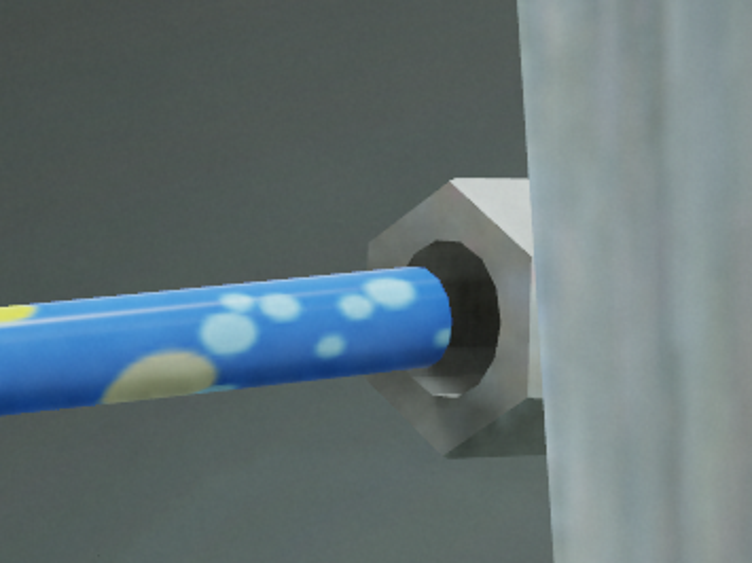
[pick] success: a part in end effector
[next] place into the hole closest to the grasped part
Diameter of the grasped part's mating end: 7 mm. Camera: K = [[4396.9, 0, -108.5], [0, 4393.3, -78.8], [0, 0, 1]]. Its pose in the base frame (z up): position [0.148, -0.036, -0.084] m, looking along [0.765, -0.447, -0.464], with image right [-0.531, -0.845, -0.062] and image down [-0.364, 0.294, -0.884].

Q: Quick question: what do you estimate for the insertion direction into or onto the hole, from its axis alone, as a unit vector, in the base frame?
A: [0.00, -0.93, -0.36]

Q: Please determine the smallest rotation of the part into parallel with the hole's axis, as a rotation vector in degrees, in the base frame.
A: [6, -1, 2]

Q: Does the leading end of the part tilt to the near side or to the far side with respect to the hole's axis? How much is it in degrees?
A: near side, 5°

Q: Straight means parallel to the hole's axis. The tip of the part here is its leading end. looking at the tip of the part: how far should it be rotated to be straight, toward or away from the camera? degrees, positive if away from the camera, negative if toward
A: +5°

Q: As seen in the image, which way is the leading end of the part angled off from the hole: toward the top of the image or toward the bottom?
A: top

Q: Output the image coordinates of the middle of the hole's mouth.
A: [446, 318]

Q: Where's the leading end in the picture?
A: [422, 316]

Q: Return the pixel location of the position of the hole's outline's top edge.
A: [444, 239]

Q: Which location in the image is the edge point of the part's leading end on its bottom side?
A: [426, 367]

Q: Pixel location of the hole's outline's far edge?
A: [392, 319]

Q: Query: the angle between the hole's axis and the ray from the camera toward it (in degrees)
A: 47°

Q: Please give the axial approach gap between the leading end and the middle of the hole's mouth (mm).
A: 2.1 mm

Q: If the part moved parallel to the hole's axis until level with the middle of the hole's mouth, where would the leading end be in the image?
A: [444, 316]

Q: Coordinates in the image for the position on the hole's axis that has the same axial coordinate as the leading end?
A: [423, 318]

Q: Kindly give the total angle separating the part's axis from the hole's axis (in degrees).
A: 6°
